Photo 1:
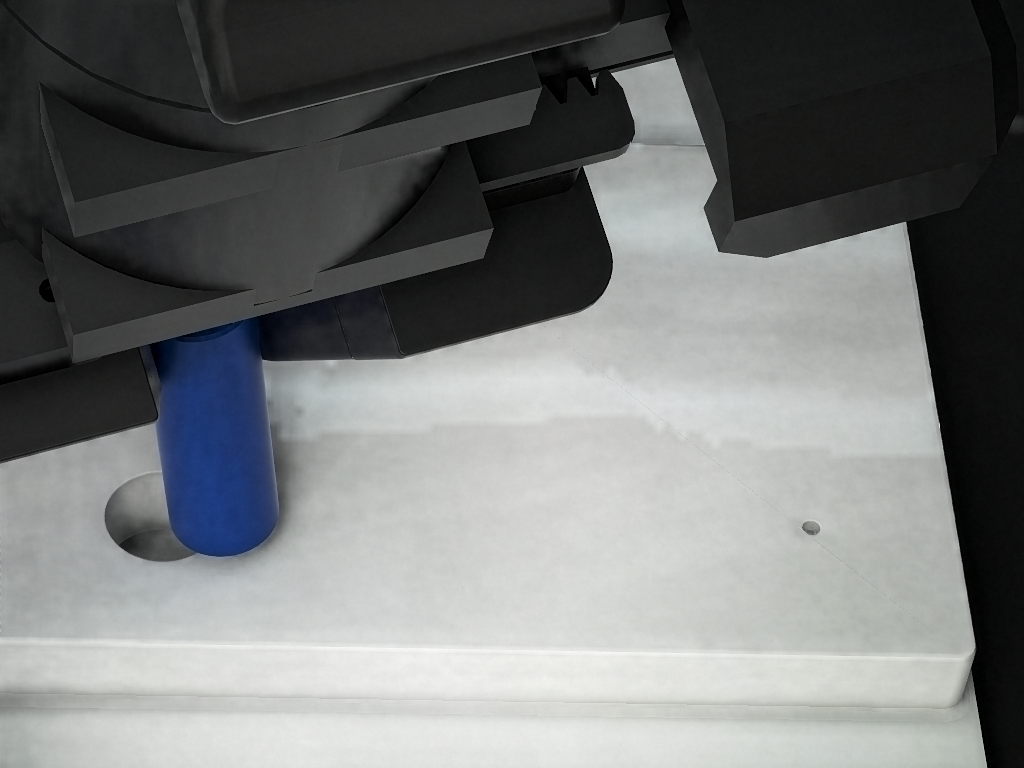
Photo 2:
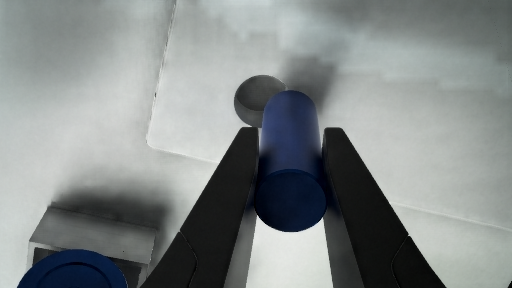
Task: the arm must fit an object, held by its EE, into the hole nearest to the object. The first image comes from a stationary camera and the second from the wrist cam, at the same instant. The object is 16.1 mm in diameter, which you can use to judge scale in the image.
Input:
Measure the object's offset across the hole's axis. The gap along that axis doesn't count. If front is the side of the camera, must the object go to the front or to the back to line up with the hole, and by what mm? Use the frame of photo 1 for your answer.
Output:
To the back, 1.1 mm.
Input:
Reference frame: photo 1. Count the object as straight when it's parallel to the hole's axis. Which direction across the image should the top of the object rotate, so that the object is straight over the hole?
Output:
Right
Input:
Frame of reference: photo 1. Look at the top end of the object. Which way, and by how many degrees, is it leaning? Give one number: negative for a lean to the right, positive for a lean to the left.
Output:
+6.0°
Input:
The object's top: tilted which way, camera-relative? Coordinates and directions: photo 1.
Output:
Toward the camera.
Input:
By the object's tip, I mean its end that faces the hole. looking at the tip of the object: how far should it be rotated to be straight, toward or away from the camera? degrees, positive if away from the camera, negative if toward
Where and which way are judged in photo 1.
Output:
-1.9°
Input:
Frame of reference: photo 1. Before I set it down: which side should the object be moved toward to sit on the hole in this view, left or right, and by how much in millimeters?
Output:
Left, 8.9 millimeters
